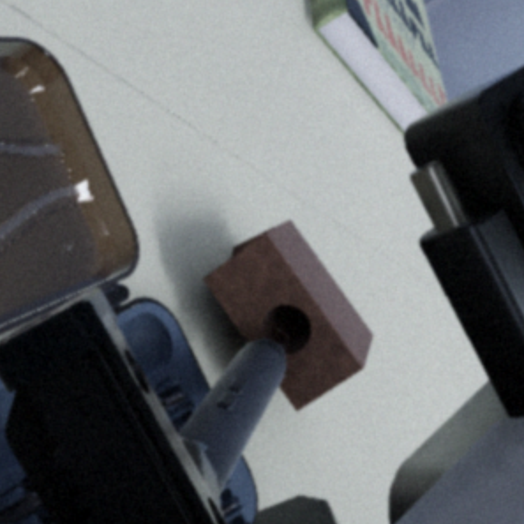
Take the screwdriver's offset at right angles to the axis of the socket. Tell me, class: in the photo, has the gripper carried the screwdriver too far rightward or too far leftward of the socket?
It has carried it too far leftward.

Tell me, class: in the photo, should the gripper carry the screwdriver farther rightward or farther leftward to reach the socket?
It should carry it farther rightward.

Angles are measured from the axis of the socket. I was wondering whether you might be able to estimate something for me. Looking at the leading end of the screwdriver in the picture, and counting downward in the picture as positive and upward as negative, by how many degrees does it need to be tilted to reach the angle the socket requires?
+6°

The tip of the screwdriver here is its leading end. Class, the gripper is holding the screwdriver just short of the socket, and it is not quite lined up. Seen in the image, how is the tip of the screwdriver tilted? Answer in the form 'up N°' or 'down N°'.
up 6°

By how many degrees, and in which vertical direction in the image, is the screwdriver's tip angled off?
6° up

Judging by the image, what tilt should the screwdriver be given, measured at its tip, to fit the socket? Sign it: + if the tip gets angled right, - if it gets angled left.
-2°

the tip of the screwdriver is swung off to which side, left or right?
right

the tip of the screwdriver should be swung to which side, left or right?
left

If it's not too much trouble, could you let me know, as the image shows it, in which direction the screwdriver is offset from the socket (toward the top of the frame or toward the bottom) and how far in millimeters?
Toward the bottom of the frame, 3.4 mm

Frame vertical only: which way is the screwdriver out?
Toward the bottom
